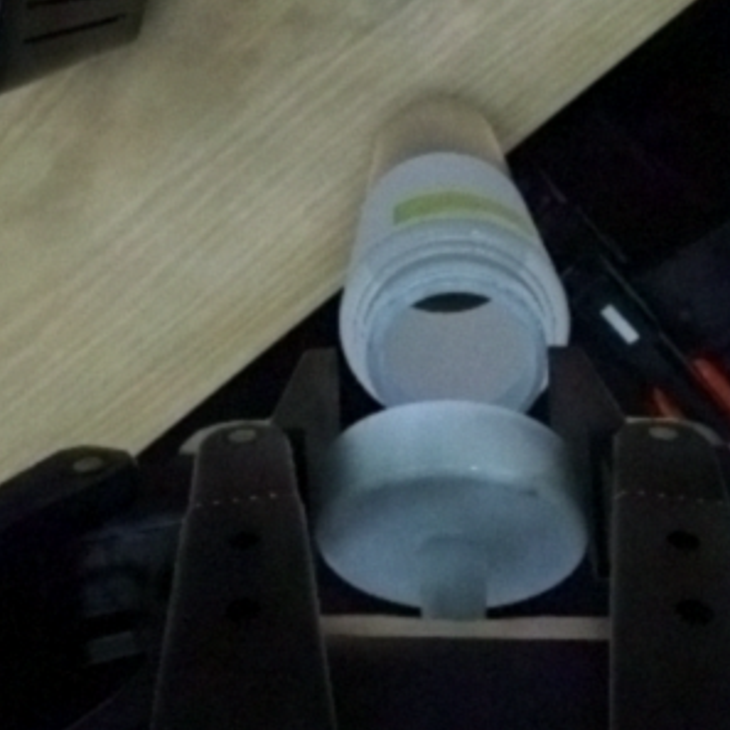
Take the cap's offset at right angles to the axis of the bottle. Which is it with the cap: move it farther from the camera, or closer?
Move it closer to the camera, 4 mm.
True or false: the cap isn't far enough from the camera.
False
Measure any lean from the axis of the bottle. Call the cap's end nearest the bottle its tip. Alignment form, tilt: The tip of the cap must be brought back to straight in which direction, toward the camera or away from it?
The tip must be brought back 19.5° away from the camera.
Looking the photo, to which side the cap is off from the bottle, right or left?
Left
